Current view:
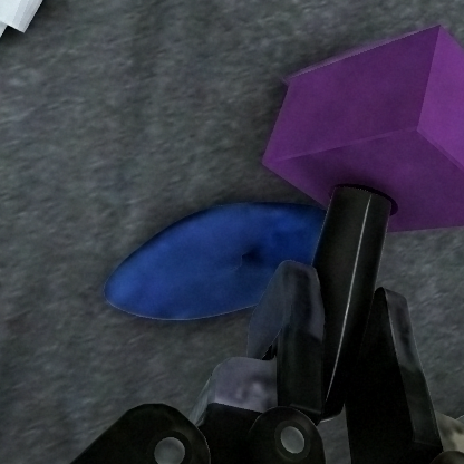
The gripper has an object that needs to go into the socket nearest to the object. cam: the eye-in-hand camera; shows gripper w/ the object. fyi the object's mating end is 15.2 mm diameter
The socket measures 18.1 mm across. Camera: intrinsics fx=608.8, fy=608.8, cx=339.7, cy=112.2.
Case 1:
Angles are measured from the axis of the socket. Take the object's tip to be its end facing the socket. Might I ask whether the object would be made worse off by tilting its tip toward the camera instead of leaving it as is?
Yes

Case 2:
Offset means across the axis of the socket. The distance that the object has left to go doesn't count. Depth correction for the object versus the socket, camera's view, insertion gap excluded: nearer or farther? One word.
farther

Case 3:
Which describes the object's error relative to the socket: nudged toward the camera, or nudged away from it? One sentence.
It's nudged toward the camera.
